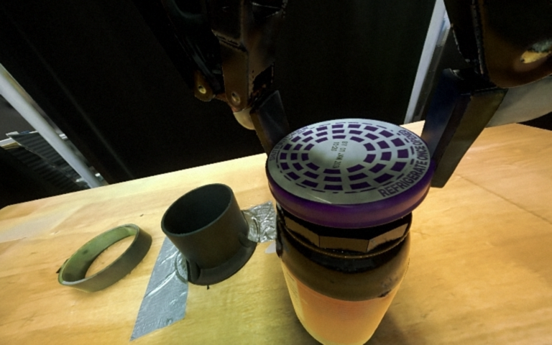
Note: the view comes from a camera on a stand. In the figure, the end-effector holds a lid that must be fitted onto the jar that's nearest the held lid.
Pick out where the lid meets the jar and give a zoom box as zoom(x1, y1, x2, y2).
zoom(260, 100, 500, 340)
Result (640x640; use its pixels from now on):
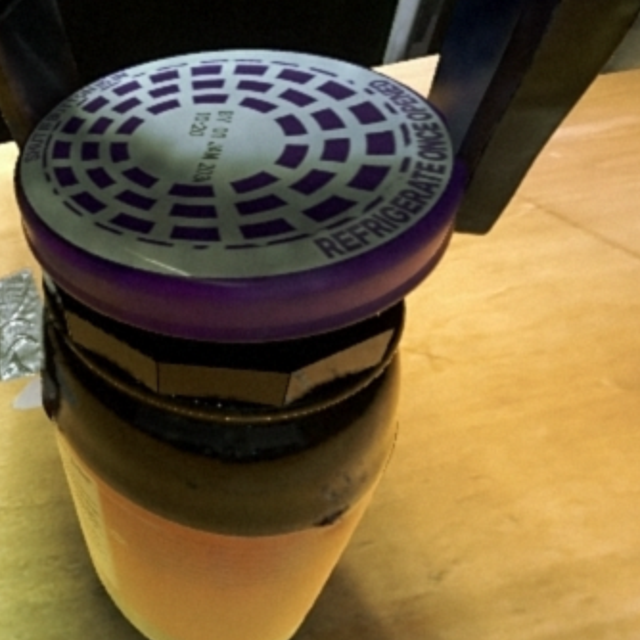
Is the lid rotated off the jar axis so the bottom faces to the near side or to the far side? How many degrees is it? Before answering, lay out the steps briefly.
Bottom at (202, 176)
10 mm back along its center line: (201, 128)
If it were straight, that would be at (204, 125)
The difference has a component of 2.5 px to the near side
At about 2.77 px/mm, that's 2.5 / 2.77 = 0.9 mm
Its back end leans asin(0.9 / 10) = 5° that way, so its bottom points to the far side
Answer: far side, 5 degrees
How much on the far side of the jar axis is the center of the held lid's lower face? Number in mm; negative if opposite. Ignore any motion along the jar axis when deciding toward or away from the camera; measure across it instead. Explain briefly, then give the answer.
Bottom at (202, 176), jar at (202, 221)
Gap along the axis ≈ 6.7 mm
Pushed straight on, it lands at (201, 206)
Its miss has a component of 14.5 px to the far side
Scale that way ≈ 3.33 px/mm
Offset = 14.5 / 3.33 = 4.4 mm
Answer: 4.4
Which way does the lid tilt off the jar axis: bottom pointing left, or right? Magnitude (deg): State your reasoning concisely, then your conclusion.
Bottom at (202, 176)
10 mm back along its center line: (201, 128)
If it were straight, that would be at (204, 125)
The difference has a component of 2.4 px left
At about 6.45 px/mm, that's 2.4 / 6.45 = 0.4 mm
Its back end leans asin(0.4 / 10) = 2° that way, so its bottom points right
Answer: right, 2 degrees
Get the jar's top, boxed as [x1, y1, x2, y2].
[36, 141, 415, 369]
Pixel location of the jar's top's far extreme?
(205, 139)
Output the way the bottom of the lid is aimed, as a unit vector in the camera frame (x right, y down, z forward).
[0.23, 0.76, 0.60]
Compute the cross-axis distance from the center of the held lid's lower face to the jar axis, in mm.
4.4 mm
